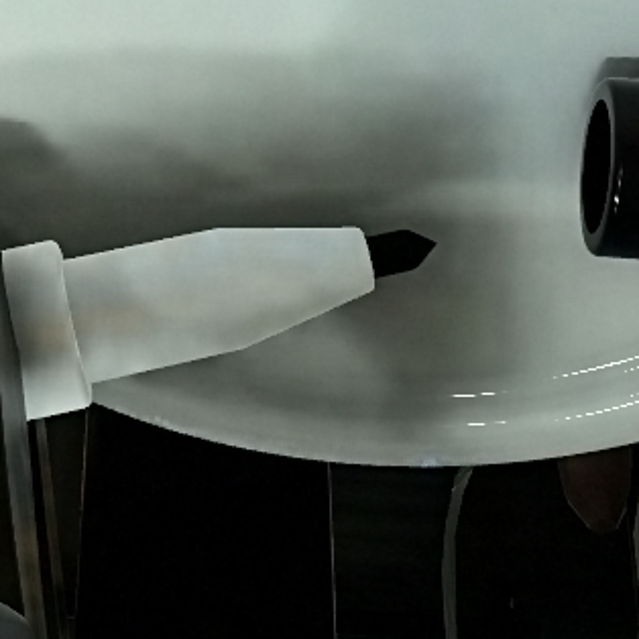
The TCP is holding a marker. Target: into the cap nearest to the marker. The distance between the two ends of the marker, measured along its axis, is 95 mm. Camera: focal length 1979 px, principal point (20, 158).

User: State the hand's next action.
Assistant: Tilt the marker's rear end 16° toward the top of the picture, pivoting on its leading end. Shift the marker 4.9 mm toward the top of the picture and 2.8 mm toward the viewer. Then guide it straight in.
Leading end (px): (437, 243)
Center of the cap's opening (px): (596, 166)
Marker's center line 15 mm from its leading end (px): (178, 300)
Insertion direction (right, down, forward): [0.99, 0.07, -0.09]
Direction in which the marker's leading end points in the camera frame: [0.97, -0.22, -0.06]
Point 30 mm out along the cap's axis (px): (52, 130)
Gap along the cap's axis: 8.0 mm
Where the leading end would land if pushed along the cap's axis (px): (580, 253)
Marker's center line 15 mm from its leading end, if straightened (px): (172, 224)
